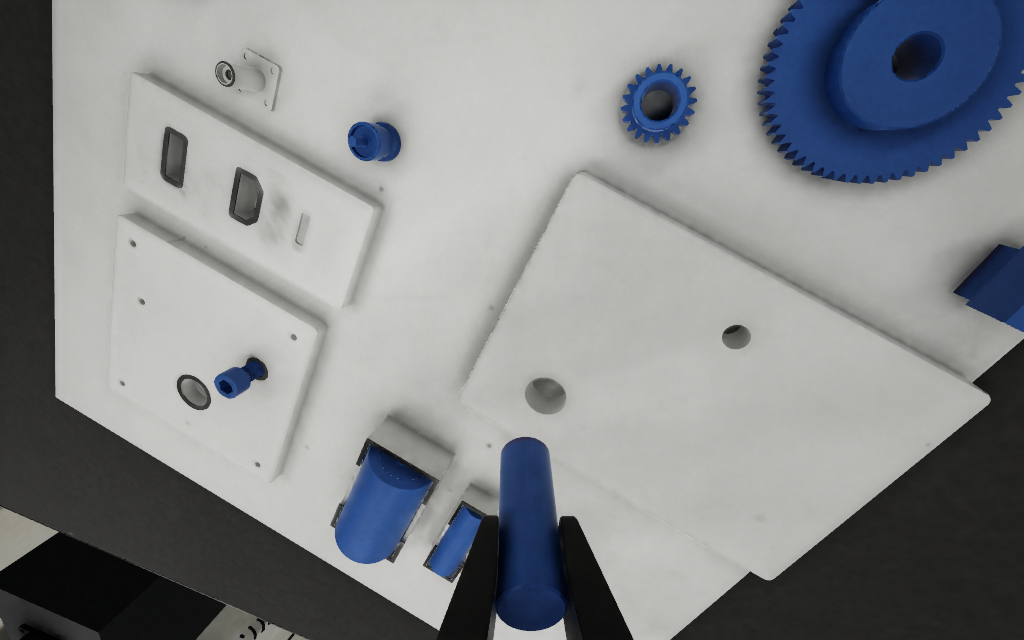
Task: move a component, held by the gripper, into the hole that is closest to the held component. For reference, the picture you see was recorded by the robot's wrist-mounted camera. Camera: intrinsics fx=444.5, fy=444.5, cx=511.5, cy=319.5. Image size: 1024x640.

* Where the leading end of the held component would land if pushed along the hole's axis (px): (545,396)
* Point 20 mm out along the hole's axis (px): (535,424)
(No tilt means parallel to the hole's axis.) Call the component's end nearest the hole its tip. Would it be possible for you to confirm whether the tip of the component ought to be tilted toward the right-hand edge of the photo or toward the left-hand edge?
It ought to be tilted toward the right-hand edge.
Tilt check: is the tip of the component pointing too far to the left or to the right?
left
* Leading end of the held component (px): (525,455)
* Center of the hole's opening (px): (545,396)
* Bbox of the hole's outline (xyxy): [524, 377, 566, 414]
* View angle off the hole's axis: 32°
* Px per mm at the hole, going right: 2.5
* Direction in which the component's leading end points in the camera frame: [0.00, -0.40, 0.92]
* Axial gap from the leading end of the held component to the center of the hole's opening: 38 mm
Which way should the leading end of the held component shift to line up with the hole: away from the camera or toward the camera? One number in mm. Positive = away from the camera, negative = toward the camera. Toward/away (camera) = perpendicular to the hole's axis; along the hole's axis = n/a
0
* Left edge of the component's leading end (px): (501,450)
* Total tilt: 15°
